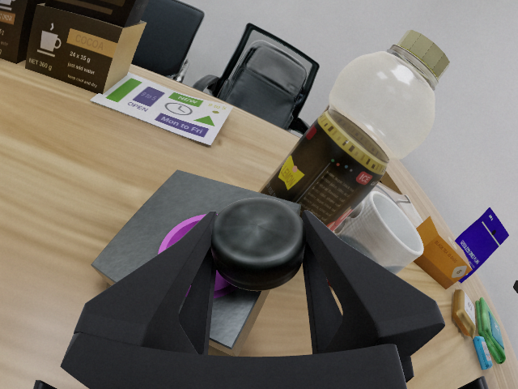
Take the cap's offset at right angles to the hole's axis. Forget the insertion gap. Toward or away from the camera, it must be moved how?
Away from the camera
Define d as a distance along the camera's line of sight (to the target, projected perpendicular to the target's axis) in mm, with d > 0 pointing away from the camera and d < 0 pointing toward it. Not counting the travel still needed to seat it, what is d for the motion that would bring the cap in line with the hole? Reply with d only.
13.5
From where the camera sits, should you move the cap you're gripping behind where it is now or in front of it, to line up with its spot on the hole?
Behind
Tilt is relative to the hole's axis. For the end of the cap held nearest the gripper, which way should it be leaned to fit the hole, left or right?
left
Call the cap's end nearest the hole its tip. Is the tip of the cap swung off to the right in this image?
No.
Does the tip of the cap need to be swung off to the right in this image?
Yes.
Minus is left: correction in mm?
-25.1 mm
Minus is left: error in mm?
25.1 mm
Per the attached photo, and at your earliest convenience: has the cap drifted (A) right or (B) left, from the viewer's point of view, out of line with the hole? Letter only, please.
A
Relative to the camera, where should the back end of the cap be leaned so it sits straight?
Toward the camera
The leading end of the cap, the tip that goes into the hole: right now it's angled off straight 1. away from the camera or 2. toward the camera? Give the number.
2
